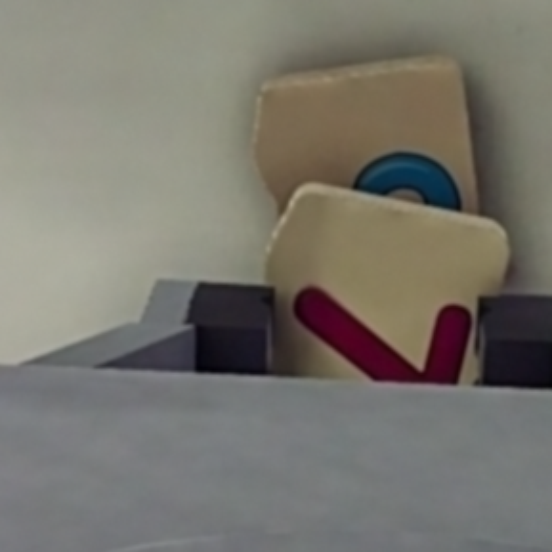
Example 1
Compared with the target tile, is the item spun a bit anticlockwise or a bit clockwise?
clockwise

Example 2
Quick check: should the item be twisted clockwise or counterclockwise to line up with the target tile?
counterclockwise

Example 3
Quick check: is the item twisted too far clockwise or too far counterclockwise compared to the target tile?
clockwise

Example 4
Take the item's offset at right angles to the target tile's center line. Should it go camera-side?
Yes.

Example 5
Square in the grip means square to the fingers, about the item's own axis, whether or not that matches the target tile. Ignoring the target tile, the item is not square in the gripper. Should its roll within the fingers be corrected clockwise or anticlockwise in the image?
Anticlockwise

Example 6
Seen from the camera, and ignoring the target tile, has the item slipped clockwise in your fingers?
Yes

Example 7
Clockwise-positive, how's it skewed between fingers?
+10°

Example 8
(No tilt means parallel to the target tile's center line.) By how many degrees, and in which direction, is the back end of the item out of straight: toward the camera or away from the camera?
6°, toward the camera

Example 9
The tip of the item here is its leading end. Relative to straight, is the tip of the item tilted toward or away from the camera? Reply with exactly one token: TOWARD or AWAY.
AWAY
